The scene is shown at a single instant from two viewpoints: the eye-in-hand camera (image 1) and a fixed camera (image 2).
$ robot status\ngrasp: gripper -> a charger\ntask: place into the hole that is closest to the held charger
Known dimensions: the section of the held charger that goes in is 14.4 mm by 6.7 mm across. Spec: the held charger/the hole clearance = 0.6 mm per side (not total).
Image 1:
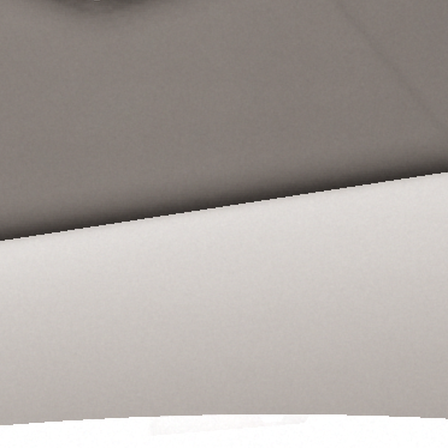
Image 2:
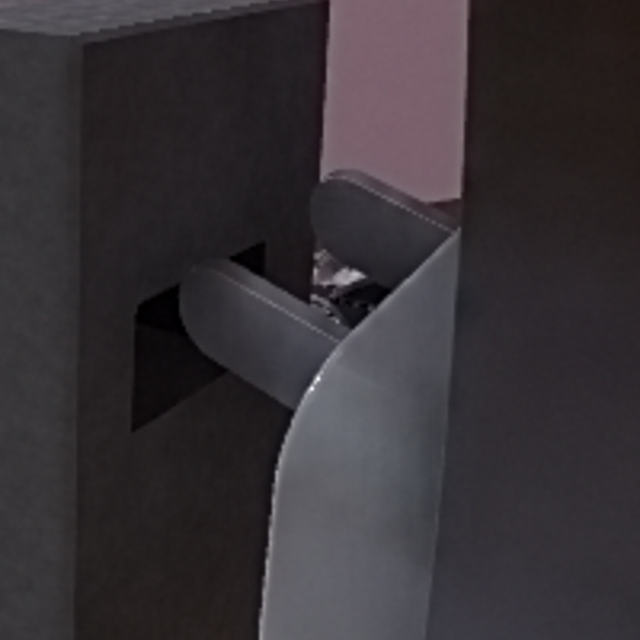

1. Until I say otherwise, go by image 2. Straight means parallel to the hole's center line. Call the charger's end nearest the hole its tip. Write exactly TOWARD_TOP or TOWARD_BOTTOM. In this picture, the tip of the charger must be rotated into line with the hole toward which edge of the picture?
TOWARD_BOTTOM

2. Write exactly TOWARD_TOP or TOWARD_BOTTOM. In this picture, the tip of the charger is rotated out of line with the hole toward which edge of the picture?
TOWARD_TOP

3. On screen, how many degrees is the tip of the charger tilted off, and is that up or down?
12°, up

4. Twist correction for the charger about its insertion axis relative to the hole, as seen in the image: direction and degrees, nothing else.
clockwise 16°

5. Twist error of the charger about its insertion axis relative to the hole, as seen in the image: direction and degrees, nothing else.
counterclockwise 16°

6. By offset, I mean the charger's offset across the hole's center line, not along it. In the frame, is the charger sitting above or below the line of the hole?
Above

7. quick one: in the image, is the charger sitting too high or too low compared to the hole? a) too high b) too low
a
